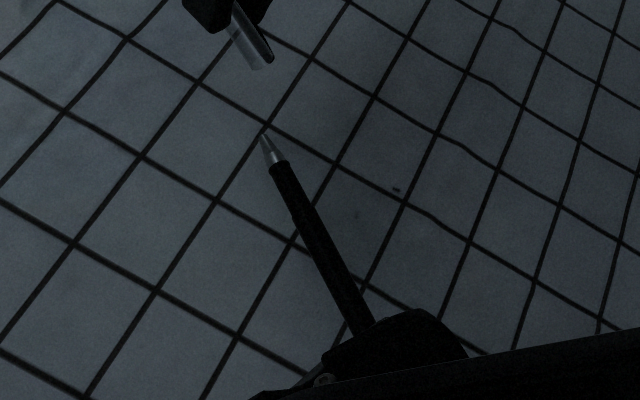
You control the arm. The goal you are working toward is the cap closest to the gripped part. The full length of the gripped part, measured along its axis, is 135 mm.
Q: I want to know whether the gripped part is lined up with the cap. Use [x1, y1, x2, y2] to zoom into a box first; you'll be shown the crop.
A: [150, 0, 350, 200]
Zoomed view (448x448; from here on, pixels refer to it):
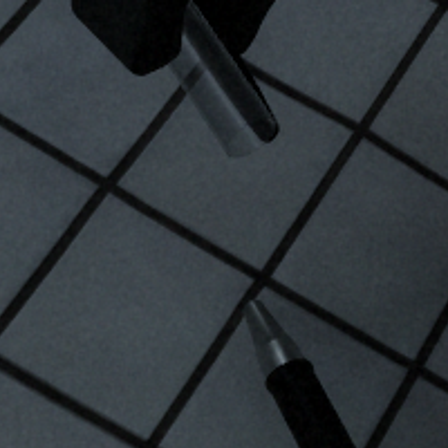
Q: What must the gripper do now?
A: Swing the gripped part's tail end 4 degrees to the right and 13 degrees further from the camera, pivoting on its leading end. Shift the gripped part 15.6 mm to the right and 10.8 mm nearer to the camera. Then guide it straight in.
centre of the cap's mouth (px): (251, 138)
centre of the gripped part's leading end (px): (251, 305)
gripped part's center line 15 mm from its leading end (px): (287, 372)
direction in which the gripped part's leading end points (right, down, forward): [-0.44, -0.80, 0.40]
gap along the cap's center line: 20.5 mm
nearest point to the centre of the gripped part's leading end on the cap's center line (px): (316, 235)
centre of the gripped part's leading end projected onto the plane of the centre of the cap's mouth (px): (191, 212)
